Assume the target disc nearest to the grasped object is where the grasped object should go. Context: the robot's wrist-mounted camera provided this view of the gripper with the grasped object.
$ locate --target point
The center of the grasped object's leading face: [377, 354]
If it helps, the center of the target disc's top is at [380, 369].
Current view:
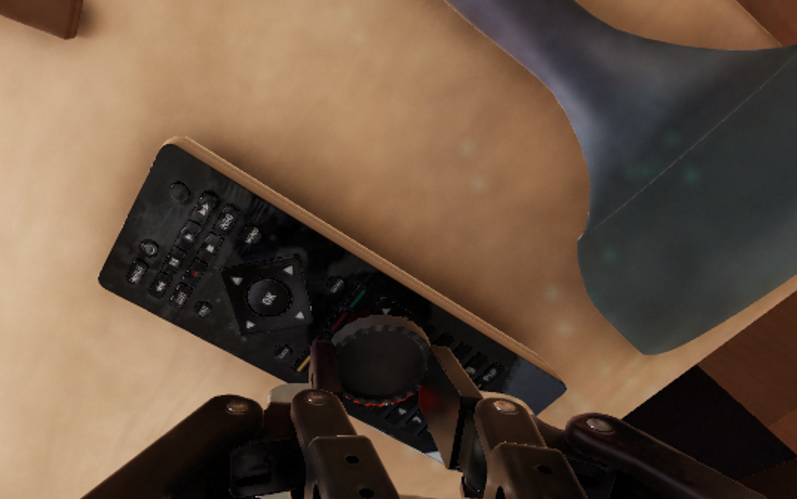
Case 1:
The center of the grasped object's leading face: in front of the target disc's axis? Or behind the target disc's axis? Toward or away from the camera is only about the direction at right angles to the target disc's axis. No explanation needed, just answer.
In front
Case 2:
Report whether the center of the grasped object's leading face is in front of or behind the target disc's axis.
In front
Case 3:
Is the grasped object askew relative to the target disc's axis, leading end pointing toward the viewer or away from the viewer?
Toward
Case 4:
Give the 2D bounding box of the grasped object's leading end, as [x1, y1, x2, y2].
[325, 313, 430, 391]
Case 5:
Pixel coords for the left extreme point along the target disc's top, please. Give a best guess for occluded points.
[331, 379]
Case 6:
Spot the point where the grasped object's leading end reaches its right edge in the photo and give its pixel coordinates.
[430, 345]
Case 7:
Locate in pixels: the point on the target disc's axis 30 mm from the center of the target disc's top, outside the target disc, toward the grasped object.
[394, 433]
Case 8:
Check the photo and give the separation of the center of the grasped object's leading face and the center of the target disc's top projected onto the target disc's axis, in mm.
4
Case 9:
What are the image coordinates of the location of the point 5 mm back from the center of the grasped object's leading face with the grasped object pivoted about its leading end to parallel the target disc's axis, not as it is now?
[379, 364]
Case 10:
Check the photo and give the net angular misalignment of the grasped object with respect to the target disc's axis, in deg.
5
